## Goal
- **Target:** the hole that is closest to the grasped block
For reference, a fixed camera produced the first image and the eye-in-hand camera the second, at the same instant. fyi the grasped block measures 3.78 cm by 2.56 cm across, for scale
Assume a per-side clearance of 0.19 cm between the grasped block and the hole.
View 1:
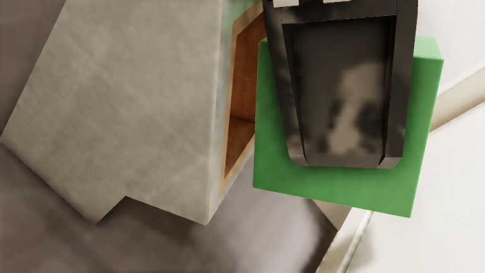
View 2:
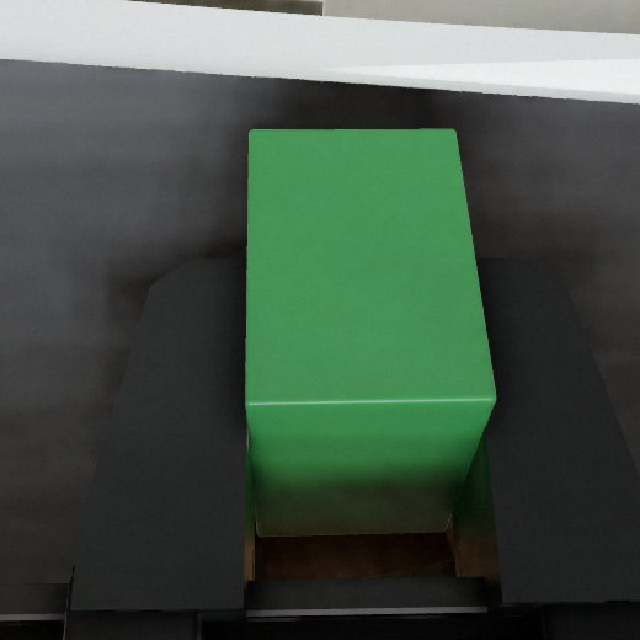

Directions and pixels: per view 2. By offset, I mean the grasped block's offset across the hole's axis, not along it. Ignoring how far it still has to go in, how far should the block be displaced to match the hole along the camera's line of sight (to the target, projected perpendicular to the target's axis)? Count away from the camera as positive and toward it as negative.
-2.4 mm

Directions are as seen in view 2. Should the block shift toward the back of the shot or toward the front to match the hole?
Toward the front

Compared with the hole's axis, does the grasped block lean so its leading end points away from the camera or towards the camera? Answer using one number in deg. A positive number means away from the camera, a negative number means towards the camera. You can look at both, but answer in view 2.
8

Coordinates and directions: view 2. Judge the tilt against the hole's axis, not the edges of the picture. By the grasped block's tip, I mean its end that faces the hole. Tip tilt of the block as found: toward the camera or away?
As found, the tip is tilted 8° away from the camera.

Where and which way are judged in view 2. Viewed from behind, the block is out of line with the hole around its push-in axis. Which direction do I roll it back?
Counterclockwise

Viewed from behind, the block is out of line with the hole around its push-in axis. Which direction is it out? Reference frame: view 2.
Clockwise

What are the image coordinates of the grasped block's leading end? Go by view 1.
(269, 103)

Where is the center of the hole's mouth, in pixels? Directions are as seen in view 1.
(250, 89)

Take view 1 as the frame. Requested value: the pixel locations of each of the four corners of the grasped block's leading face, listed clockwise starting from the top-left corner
(257, 41), (285, 24), (277, 149), (252, 188)

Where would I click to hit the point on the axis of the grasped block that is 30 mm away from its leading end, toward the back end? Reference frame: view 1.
(386, 119)

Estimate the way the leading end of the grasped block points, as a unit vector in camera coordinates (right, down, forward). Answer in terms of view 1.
[-0.95, -0.15, 0.29]

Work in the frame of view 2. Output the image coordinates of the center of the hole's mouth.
(342, 445)

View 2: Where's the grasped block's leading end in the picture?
(345, 409)

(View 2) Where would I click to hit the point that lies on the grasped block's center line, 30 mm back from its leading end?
(357, 294)

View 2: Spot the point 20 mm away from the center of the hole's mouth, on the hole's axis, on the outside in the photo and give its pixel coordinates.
(350, 362)

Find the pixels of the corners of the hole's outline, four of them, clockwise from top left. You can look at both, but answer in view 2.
(221, 353), (397, 325), (483, 552), (272, 597)

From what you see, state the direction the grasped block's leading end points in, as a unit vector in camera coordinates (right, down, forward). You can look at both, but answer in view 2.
[-0.04, 0.56, 0.83]

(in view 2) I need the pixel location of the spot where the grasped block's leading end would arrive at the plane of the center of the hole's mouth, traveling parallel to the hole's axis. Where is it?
(343, 431)

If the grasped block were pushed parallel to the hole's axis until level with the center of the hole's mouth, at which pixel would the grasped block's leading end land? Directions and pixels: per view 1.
(249, 98)
